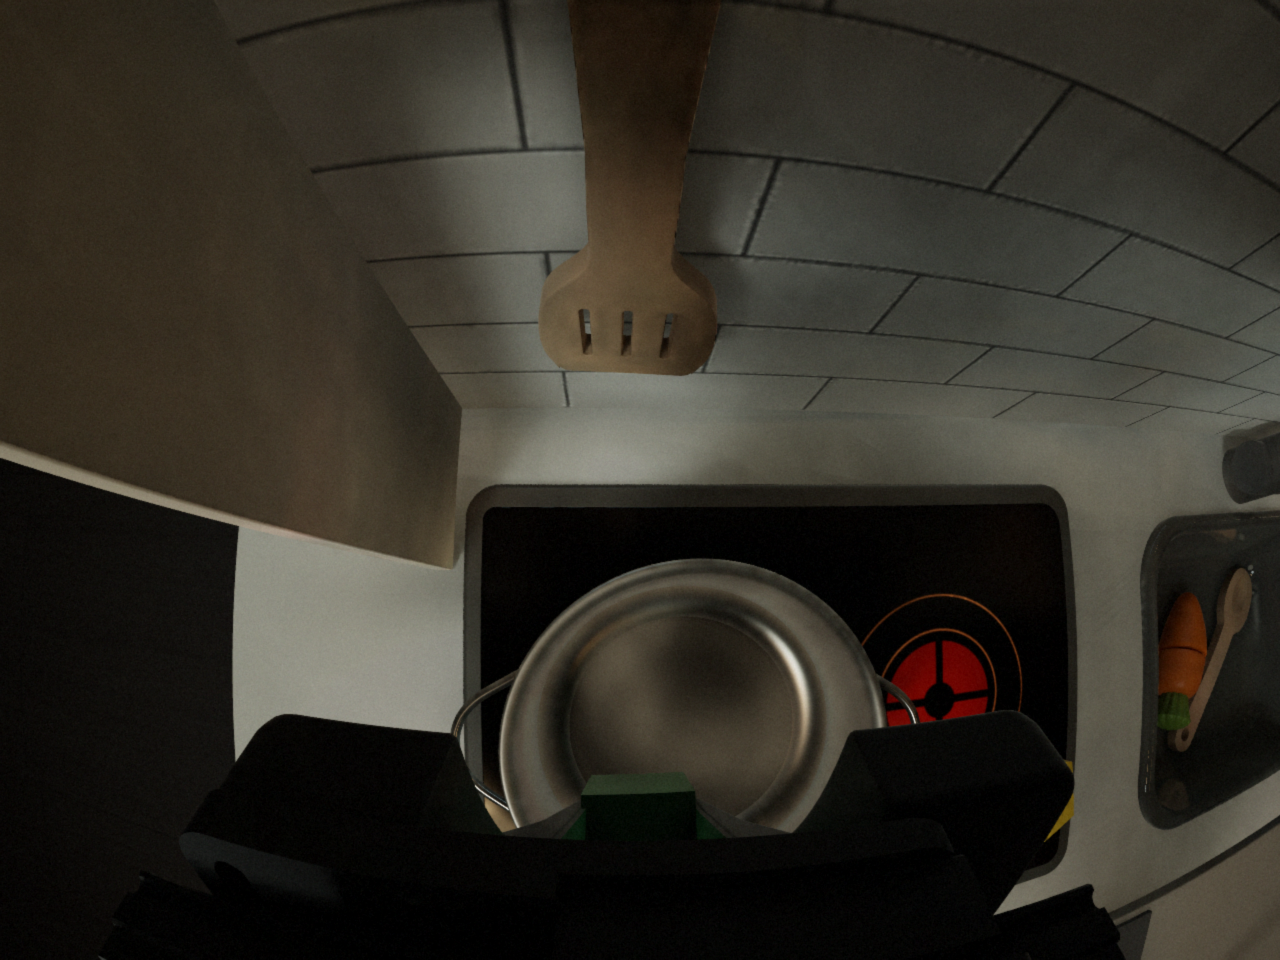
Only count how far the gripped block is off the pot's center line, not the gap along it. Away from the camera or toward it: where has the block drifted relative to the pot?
Away from it
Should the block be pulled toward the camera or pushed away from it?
pulled
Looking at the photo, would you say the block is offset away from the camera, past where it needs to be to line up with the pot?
Yes
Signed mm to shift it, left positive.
-24.0 mm
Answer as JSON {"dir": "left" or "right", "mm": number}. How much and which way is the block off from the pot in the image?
{"dir": "left", "mm": 24.0}
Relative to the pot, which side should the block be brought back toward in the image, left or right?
Right
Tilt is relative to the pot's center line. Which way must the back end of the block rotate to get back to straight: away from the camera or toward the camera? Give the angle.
Away from the camera, 7.5°
